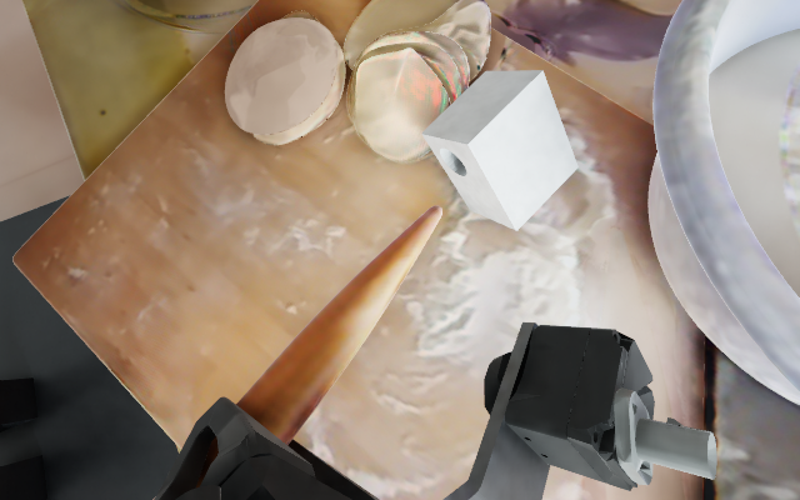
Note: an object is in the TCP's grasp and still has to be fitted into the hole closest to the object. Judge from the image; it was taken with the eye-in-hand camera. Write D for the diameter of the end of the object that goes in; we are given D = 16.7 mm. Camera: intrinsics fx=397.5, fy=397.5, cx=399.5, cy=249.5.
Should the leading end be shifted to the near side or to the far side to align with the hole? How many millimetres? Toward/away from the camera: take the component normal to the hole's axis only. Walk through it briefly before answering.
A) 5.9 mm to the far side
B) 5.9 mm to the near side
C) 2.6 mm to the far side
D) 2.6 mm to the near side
Leading end at (439, 207), hole at (453, 162)
Gap along the axis ≈ 19.6 mm
Pushed straight in, it lands at (467, 179)
Its miss has a component of 1.9 px to the far side
Scale that way ≈ 0.73 px/mm
Offset = 1.9 / 0.73 = 2.6 mm
Final answer: D

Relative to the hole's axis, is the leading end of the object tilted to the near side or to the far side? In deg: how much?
far side, 10 degrees

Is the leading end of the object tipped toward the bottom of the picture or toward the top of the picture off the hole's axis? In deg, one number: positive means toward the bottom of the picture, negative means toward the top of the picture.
-5

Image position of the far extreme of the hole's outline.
(449, 167)

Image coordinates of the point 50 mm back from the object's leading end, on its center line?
(373, 287)

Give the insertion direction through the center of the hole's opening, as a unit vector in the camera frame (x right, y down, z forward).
[0.70, -0.70, 0.10]
